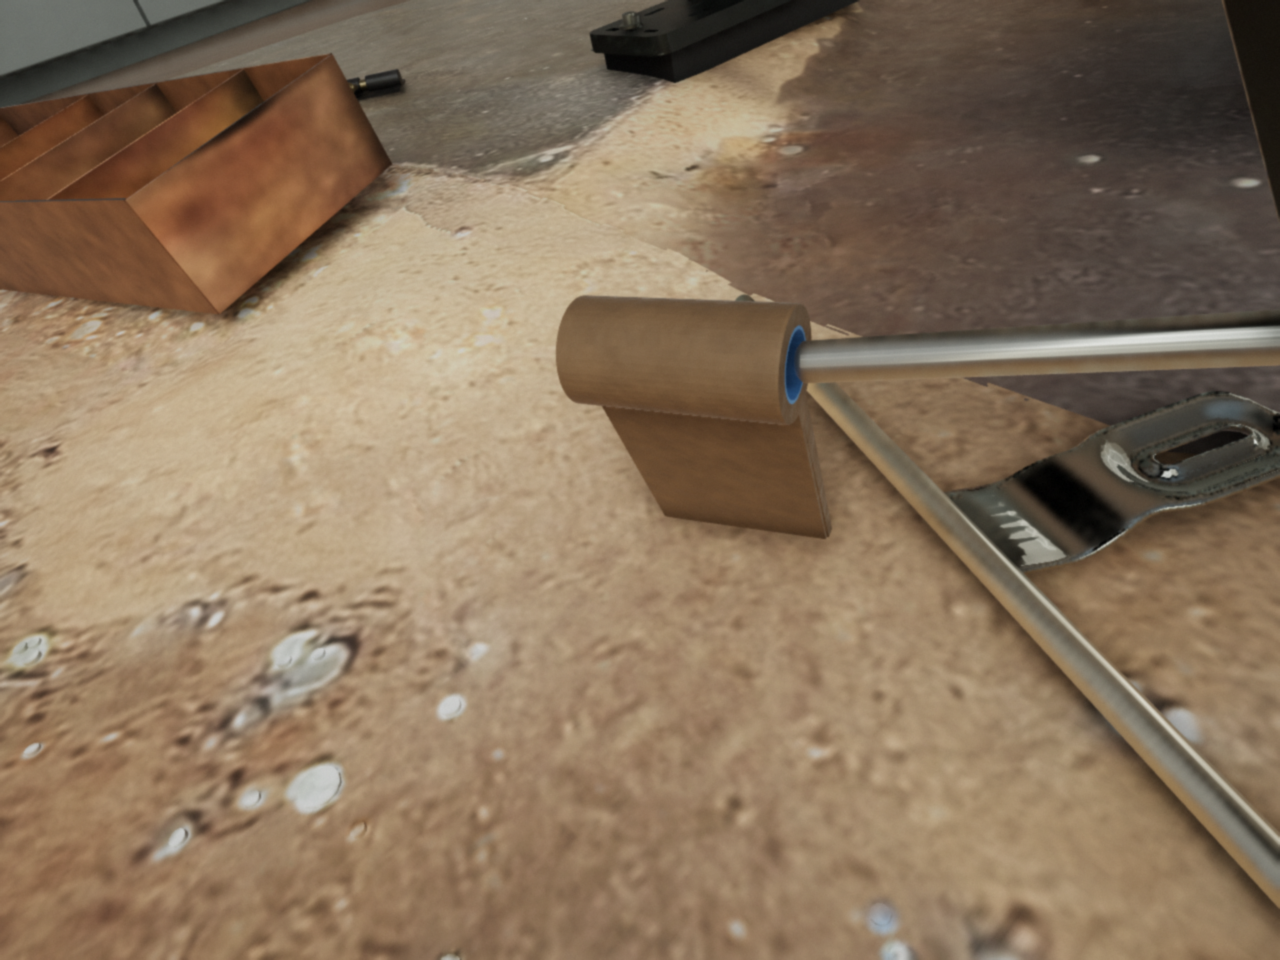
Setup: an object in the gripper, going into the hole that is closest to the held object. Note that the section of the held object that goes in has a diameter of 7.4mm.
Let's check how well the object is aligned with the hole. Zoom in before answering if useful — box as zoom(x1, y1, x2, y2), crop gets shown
zoom(710, 270, 940, 500)
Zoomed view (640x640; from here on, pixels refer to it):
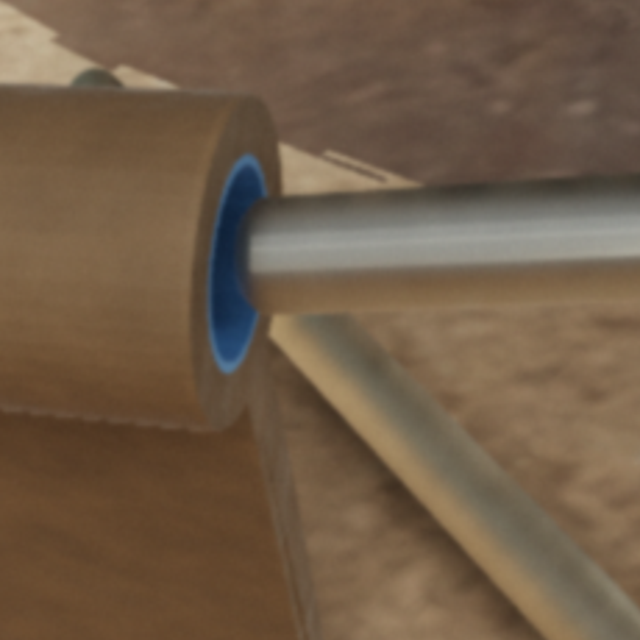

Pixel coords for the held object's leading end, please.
x=247, y=257

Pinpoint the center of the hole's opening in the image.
x=239, y=264

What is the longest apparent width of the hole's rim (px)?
200 px

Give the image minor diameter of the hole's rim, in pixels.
52 px

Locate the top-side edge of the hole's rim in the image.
x=249, y=164

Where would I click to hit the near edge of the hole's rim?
x=212, y=262

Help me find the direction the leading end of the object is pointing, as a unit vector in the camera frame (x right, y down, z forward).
[-0.86, -0.03, 0.51]

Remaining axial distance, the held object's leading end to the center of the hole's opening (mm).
1.6 mm

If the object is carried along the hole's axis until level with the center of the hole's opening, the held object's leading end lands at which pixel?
x=222, y=255

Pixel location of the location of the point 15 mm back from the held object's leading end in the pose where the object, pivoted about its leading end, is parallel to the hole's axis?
x=492, y=274

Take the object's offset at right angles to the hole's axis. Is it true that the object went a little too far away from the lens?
No

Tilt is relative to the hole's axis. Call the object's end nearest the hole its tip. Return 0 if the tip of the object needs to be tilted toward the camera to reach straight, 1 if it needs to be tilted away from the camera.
0

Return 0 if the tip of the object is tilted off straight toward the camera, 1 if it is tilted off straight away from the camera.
1

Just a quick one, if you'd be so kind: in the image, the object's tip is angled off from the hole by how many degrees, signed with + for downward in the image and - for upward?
+7°

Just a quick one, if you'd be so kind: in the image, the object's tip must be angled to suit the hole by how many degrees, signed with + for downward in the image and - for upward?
-7°
